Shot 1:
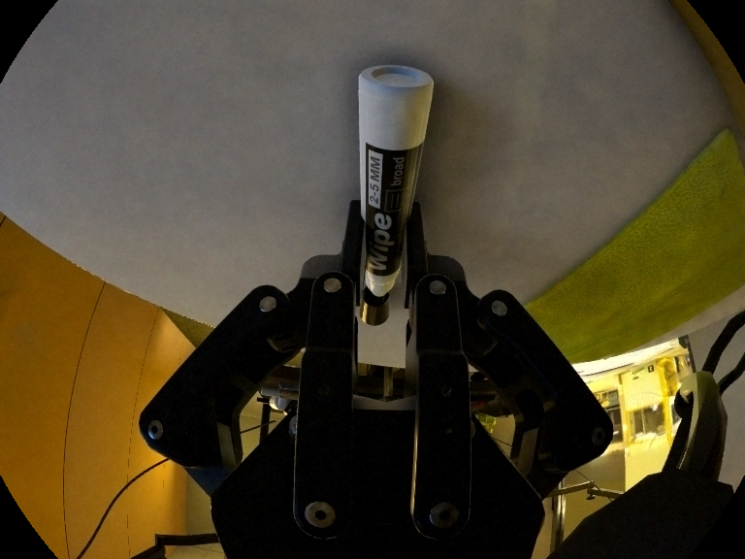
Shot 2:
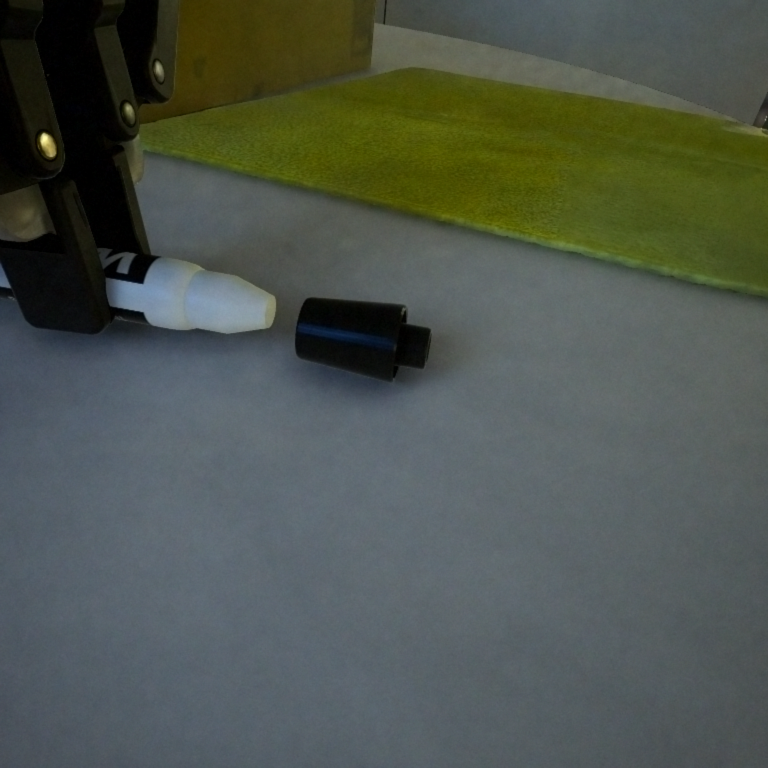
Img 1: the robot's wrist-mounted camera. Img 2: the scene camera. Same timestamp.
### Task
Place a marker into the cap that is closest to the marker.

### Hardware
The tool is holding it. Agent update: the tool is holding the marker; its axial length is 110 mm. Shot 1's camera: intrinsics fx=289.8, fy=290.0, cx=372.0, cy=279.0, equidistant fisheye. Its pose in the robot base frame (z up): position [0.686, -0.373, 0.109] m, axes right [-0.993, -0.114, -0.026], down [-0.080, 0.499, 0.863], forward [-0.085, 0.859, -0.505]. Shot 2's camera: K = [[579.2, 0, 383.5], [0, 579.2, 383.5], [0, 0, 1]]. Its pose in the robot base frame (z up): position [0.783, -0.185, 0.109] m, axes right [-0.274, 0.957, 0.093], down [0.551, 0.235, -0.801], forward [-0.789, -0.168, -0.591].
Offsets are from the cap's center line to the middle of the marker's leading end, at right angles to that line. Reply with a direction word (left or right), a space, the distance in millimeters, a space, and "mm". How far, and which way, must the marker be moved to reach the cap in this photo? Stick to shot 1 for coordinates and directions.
left 1.6 mm

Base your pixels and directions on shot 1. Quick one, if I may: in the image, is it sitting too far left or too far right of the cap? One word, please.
right

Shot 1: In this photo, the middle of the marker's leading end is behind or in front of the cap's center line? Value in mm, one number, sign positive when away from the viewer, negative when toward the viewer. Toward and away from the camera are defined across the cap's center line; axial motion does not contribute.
-1.9

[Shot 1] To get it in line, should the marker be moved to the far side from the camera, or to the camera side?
To the far side from the camera, 1.9 mm.

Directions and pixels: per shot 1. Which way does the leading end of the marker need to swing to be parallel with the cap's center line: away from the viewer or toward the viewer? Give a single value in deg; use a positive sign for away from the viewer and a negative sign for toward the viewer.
-1.1
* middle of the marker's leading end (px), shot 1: (379, 289)
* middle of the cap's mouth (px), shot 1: (375, 294)
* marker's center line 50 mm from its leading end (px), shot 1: (384, 228)
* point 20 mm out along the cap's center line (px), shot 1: (377, 275)
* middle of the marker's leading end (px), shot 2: (270, 311)
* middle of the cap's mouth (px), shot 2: (305, 328)
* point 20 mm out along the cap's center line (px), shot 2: (227, 315)
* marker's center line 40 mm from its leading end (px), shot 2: (117, 283)
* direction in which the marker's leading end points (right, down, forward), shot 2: [0.98, 0.19, -0.09]
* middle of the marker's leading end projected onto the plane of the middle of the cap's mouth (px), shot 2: (307, 318)
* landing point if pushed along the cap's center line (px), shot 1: (378, 297)

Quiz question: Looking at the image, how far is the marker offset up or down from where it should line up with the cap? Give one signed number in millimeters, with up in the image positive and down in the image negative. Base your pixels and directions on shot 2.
+2.5 mm
